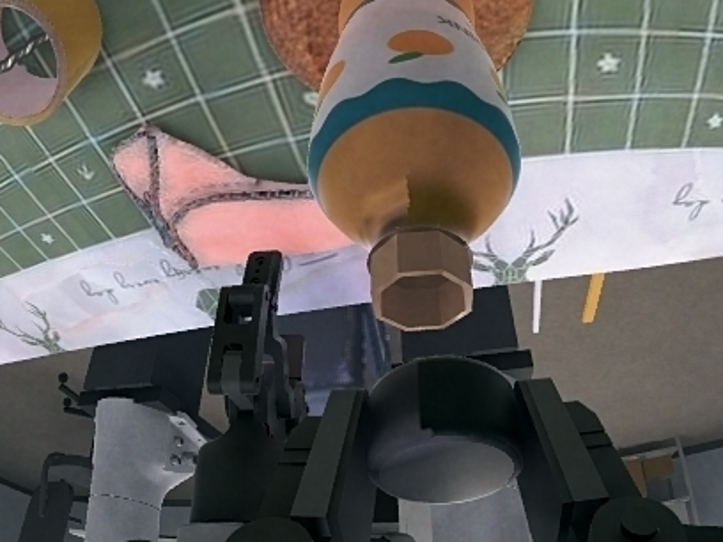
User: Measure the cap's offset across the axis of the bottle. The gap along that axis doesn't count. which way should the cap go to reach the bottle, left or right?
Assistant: left
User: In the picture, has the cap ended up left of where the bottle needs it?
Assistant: No
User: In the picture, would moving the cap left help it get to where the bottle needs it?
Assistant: Yes
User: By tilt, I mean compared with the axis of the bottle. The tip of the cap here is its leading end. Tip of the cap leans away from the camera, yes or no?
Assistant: Yes
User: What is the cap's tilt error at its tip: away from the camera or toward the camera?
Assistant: The tip is off by 13° away from the camera.
